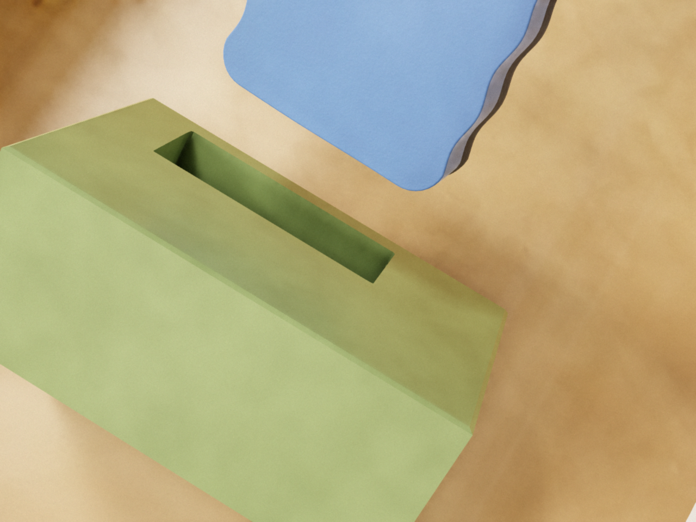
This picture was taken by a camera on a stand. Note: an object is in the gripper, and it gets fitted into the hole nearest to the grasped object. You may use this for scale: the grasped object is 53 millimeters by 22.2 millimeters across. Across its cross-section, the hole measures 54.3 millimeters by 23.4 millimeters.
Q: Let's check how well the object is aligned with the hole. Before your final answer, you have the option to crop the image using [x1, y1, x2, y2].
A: [60, 0, 470, 410]
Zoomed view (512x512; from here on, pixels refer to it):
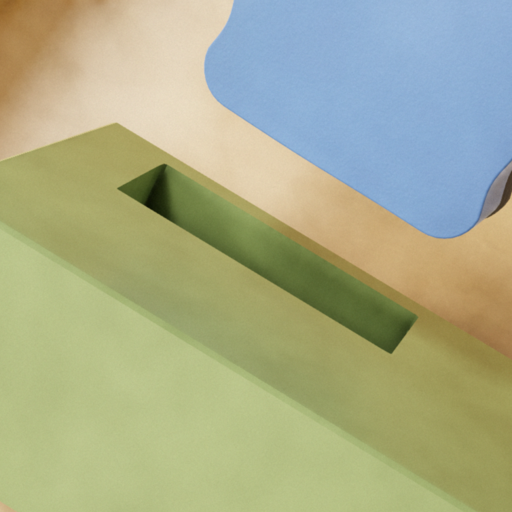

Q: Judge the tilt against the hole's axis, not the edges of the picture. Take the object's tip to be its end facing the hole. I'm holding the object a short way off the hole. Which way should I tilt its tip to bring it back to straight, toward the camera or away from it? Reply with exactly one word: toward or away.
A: toward

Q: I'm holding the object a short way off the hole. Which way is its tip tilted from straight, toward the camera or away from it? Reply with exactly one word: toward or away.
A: away

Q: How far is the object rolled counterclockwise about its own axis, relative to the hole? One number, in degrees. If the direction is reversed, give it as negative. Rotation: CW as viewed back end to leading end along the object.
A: -5.8

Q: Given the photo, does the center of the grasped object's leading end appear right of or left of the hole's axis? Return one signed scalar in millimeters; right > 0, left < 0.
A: +3

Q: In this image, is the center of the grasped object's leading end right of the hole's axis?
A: Yes

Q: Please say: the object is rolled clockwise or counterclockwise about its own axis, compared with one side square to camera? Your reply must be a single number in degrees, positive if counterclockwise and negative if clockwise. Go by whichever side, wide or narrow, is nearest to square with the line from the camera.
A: -13.9

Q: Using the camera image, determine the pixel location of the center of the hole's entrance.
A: (271, 253)

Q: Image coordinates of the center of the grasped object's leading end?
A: (341, 160)

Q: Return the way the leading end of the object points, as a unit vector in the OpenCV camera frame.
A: [-0.46, 0.80, 0.39]

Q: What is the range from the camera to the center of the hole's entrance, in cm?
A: 23.0 cm

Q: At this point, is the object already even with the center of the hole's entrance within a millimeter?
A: No

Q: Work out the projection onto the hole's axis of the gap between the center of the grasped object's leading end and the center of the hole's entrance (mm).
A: 21 mm

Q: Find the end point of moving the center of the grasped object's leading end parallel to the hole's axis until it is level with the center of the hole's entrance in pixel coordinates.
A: (285, 265)
